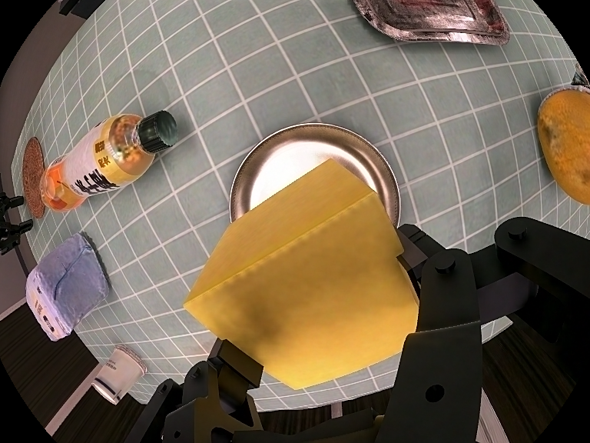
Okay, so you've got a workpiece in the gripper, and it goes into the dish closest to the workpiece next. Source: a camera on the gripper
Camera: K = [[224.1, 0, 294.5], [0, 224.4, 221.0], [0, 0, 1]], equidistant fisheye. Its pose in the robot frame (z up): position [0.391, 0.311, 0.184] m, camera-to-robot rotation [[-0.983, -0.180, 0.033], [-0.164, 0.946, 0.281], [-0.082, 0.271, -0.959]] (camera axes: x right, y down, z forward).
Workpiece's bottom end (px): (310, 240)
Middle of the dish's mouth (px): (314, 214)
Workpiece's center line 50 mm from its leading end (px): (318, 296)
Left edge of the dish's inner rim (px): (230, 212)
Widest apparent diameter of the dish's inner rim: 166 px
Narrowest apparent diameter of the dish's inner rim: 162 px
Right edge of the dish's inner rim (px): (397, 216)
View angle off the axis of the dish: 14°
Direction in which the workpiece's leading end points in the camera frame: [0.00, -0.39, 0.92]
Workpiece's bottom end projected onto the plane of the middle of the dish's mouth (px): (311, 221)
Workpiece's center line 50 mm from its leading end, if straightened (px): (307, 284)

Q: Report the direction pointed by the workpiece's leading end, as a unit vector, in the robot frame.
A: [0.10, -0.10, -0.99]

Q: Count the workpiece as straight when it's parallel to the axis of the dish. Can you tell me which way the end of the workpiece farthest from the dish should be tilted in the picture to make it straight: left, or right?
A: Left

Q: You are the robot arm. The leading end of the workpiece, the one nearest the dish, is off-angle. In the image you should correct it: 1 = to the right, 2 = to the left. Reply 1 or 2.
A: 1

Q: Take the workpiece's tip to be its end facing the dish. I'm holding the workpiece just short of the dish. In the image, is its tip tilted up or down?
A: Up

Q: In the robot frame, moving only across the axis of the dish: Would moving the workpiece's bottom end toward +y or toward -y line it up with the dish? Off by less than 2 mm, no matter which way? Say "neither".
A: -y

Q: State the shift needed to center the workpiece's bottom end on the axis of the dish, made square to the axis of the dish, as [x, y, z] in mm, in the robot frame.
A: [-1.1, -6.5, 0.0]

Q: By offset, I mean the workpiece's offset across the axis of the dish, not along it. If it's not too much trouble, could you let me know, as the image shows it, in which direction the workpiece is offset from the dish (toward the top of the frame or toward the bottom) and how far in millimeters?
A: Toward the bottom of the frame, 6 mm

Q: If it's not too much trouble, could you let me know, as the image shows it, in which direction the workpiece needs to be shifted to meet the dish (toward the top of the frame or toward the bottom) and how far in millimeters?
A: Toward the top of the frame, 6 mm
